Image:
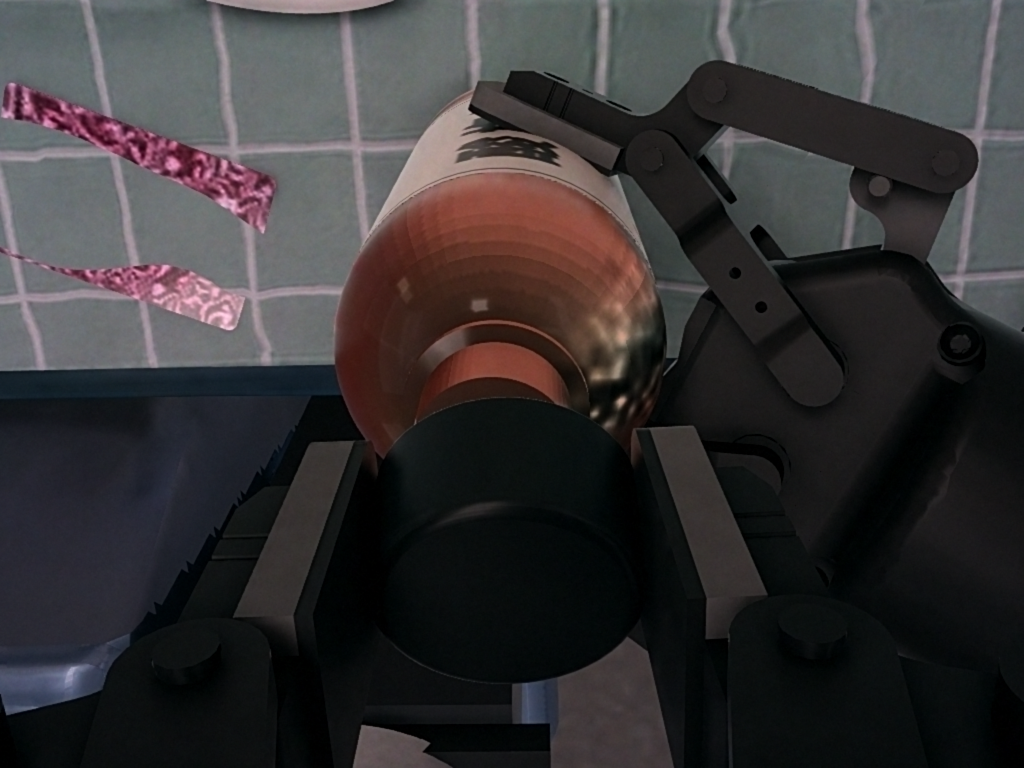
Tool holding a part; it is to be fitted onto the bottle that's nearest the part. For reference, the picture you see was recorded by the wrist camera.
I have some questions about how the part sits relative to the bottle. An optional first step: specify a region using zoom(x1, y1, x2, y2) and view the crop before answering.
zoom(240, 50, 870, 680)
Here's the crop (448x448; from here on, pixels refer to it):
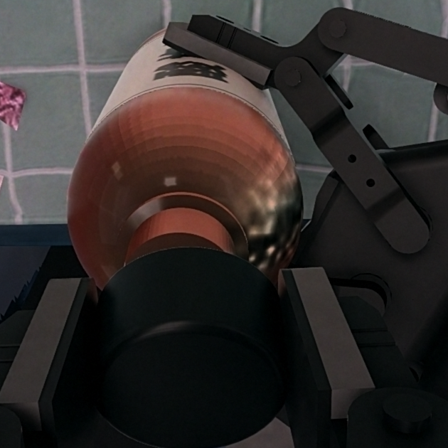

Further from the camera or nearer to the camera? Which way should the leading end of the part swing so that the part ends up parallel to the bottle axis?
Further

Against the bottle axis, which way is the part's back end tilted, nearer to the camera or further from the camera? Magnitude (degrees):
Further, 15 degrees

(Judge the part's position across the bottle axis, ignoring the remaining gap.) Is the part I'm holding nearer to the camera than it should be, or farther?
It's nearer than it should be.

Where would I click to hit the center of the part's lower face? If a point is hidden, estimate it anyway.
(189, 316)

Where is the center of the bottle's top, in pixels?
(179, 286)

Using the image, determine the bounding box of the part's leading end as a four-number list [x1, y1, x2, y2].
[96, 245, 281, 377]

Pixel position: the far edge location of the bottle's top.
(176, 337)

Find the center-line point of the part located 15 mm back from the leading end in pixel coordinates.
(189, 387)

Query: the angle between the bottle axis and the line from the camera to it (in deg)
28 degrees

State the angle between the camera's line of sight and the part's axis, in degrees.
45 degrees

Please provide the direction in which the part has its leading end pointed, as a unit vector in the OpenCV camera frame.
[-0.01, -0.62, 0.78]

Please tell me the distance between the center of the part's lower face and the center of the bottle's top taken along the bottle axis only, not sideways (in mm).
32.9 mm

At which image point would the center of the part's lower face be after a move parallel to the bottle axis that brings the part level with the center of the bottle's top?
(192, 237)

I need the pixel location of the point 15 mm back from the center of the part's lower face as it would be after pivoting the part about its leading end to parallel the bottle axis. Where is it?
(187, 367)

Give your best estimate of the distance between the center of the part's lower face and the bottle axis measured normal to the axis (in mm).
11.8 mm
